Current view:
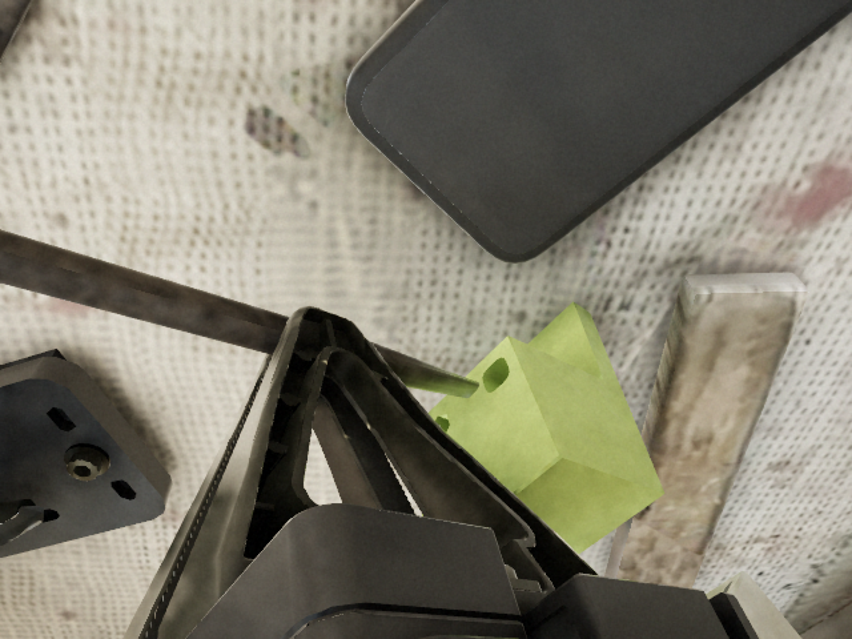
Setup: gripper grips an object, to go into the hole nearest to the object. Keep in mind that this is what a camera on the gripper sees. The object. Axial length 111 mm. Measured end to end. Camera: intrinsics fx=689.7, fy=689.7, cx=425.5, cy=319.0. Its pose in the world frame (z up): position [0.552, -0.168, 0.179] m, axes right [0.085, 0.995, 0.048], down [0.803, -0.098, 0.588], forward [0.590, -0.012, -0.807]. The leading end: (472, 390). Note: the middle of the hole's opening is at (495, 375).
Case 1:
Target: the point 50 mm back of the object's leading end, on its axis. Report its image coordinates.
(287, 338)
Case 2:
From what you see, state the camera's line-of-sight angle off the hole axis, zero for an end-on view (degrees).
49 degrees
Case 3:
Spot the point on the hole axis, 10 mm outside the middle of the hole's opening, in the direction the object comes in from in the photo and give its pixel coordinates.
(465, 362)
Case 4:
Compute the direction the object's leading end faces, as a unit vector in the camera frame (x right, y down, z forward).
[0.79, 0.27, 0.55]
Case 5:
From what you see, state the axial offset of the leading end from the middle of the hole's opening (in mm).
2.5 mm
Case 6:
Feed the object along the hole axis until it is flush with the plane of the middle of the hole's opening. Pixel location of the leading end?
(480, 393)
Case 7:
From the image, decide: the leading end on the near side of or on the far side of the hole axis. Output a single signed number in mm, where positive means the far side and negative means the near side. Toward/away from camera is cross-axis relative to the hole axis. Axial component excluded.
2.9
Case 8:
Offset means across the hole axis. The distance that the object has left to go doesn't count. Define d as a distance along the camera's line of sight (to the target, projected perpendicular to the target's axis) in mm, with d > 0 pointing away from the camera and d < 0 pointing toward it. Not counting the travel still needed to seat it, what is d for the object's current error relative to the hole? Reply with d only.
2.9
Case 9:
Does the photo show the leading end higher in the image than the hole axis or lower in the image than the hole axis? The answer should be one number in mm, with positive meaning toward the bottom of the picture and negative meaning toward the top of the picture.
5.5
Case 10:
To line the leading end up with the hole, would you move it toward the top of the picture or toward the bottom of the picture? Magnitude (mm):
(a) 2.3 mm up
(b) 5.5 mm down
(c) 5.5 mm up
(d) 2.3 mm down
c
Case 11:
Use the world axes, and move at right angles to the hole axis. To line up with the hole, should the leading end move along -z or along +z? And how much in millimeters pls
-z, 0.9 mm
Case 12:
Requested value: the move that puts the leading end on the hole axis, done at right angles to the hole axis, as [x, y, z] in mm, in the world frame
[-4.6, 4.1, -0.9]
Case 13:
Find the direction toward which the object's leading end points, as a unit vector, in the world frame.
[0.61, 0.75, -0.25]
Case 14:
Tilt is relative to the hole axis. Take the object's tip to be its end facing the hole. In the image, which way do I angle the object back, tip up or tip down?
Tip down
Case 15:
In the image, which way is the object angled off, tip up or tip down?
Tip up
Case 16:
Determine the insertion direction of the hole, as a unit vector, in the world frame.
[0.67, 0.71, -0.21]
